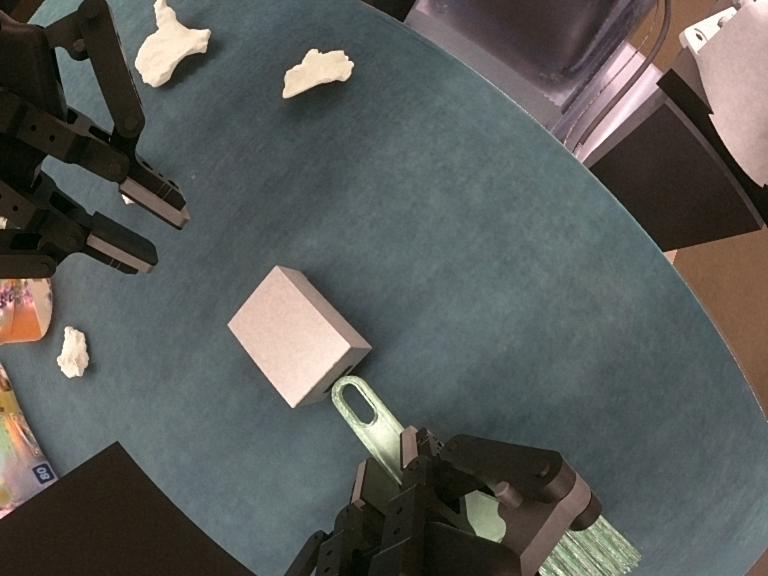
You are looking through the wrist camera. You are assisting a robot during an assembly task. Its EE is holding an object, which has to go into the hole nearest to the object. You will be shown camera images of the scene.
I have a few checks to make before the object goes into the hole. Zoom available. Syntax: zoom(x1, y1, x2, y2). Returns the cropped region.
zoom(300, 340, 450, 490)
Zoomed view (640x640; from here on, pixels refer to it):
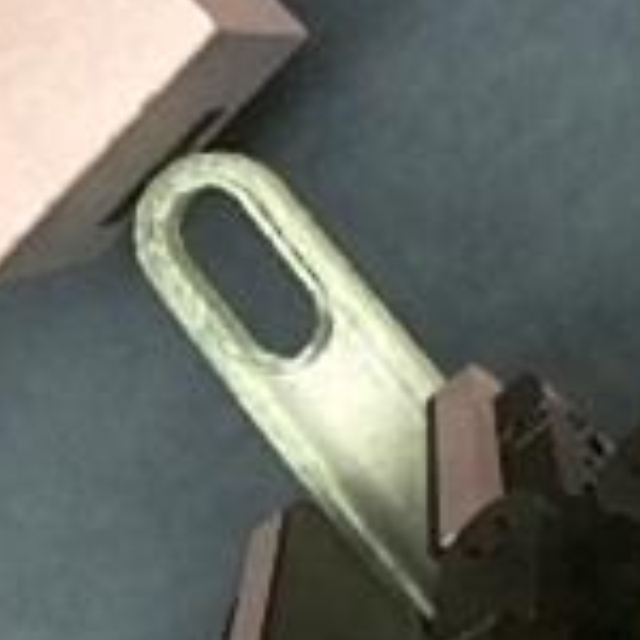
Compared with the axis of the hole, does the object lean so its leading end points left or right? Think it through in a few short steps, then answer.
Leading end at (169, 170)
30 mm back along its center line: (312, 356)
If it were straight, that would be at (331, 341)
The difference has a component of 23.6 px left
At about 8.01 px/mm, that's 23.6 / 8.01 = 2.9 mm
Its back end leans asin(2.9 / 30) = 6° that way, so its leading end points right
Answer: right
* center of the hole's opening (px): (162, 168)
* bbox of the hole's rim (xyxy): [94, 108, 229, 228]
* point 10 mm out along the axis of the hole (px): (213, 224)
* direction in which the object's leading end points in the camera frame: [-0.62, -0.71, 0.34]
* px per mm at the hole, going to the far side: 1.7
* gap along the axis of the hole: 1.4 mm
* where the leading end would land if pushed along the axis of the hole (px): (161, 162)
